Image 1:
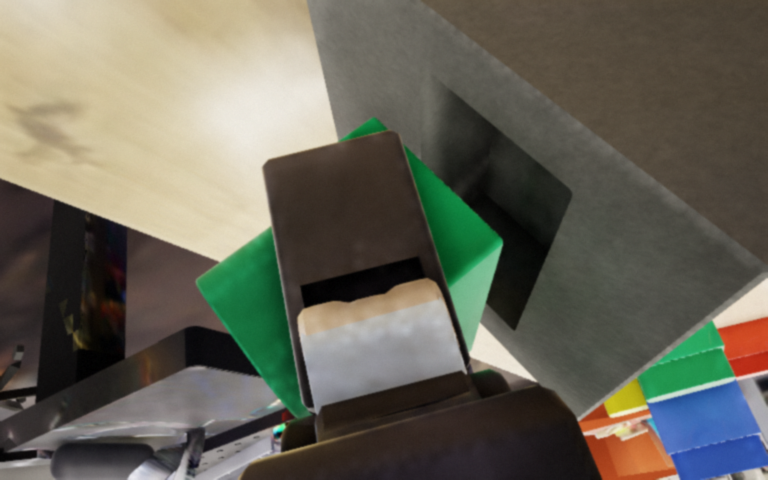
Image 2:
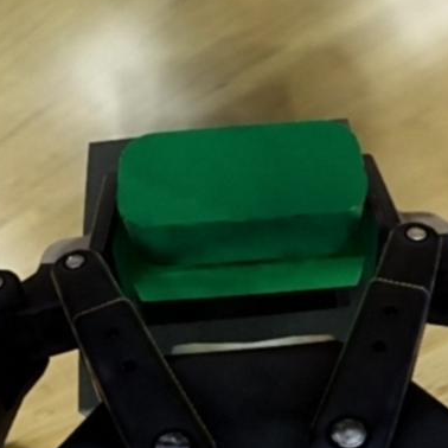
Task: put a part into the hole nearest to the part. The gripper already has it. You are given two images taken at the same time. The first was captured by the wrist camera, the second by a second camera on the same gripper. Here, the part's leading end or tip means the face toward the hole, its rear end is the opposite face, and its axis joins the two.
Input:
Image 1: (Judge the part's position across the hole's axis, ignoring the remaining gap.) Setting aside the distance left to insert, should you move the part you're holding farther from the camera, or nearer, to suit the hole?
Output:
Farther
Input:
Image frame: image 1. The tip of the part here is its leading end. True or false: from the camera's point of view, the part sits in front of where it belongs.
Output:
True
